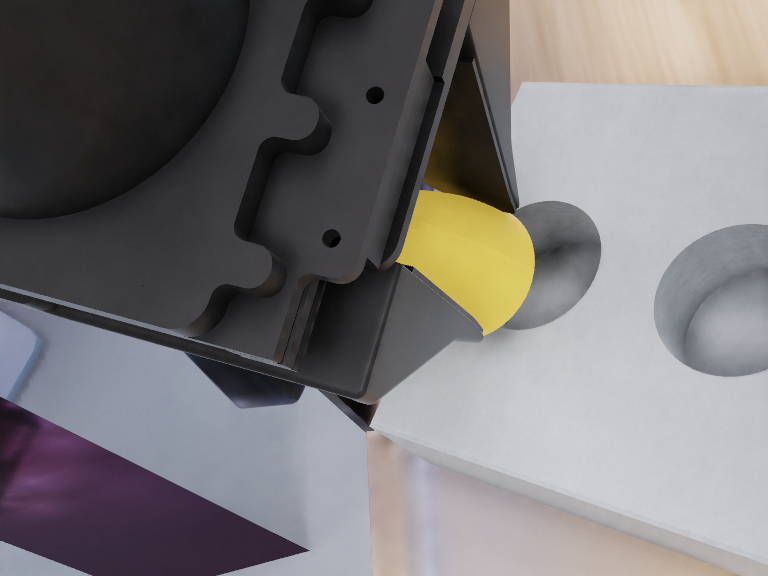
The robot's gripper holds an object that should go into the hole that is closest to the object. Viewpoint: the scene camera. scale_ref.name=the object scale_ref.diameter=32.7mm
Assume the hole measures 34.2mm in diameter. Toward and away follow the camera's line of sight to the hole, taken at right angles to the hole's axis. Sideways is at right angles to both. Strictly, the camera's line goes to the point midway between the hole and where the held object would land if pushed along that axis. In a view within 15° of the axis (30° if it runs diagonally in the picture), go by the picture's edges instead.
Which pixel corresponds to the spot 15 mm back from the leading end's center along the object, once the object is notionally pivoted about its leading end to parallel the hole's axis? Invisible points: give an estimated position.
(440, 242)
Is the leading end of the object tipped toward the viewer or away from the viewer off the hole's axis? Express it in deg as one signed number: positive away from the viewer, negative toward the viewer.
7
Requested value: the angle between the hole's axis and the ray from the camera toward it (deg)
39
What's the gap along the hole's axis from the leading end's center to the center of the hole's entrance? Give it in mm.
7.4 mm
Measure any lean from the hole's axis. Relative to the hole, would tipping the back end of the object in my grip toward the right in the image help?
Yes
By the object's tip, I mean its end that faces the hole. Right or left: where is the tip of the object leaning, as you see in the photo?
right
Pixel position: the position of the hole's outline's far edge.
(493, 226)
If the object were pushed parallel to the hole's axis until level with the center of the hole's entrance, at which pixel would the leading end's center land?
(487, 286)
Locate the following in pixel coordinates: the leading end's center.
(472, 272)
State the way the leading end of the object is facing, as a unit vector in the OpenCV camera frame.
[0.56, 0.28, 0.78]
